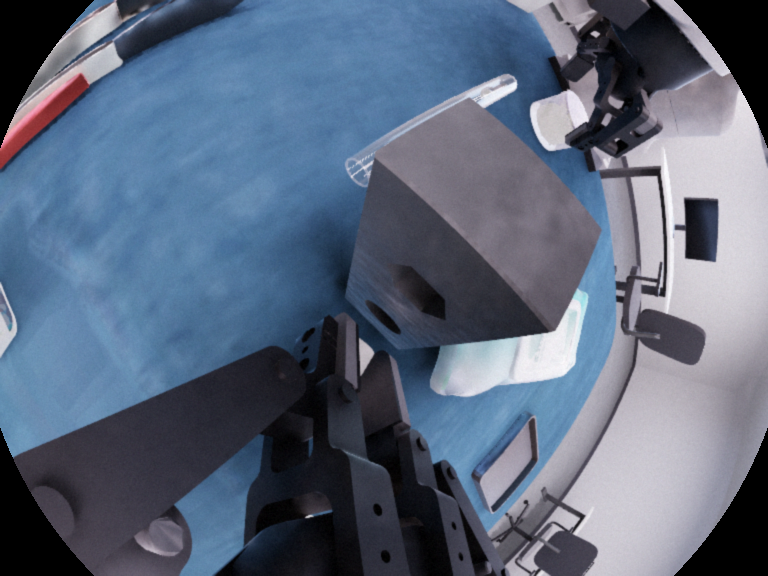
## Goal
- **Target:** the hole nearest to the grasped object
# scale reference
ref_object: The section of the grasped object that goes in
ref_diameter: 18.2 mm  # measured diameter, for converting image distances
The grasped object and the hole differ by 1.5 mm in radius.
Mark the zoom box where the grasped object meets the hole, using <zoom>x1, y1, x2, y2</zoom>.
<zoom>330, 270, 430, 370</zoom>
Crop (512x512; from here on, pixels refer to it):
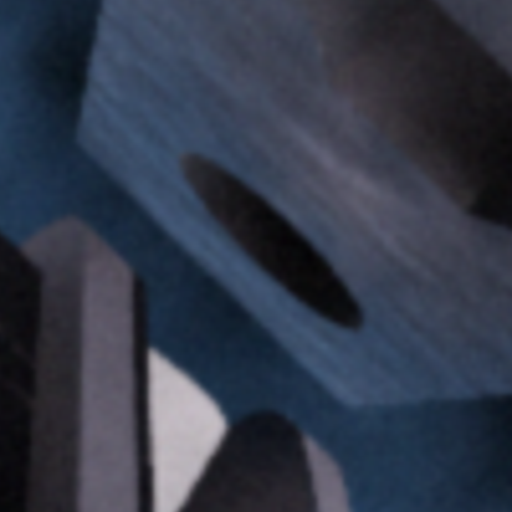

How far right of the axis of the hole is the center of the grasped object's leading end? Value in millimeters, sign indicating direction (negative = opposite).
0.1

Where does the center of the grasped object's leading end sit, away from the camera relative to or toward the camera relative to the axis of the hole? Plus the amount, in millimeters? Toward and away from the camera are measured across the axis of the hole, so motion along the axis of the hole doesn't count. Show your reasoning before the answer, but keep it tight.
Leading end at (147, 369), hole at (269, 242)
Gap along the axis ≈ 15.2 mm
Pushed straight in, it lands at (278, 235)
Its miss has a component of 11.0 px toward the camera
Scale that way ≈ 2.55 px/mm
Offset = 11.0 / 2.55 = 4.3 mm
Final answer: toward, 4.3 mm

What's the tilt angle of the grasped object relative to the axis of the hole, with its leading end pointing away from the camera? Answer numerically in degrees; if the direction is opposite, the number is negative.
6

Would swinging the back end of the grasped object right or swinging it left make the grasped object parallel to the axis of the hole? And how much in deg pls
left, 8°

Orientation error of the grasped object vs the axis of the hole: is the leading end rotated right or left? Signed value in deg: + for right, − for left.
-8
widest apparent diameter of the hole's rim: 252 px
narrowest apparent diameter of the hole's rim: 53 px
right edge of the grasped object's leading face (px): (228, 428)
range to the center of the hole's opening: 12.1 cm
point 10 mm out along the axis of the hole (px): (187, 327)
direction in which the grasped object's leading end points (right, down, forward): [0.56, -0.73, 0.39]
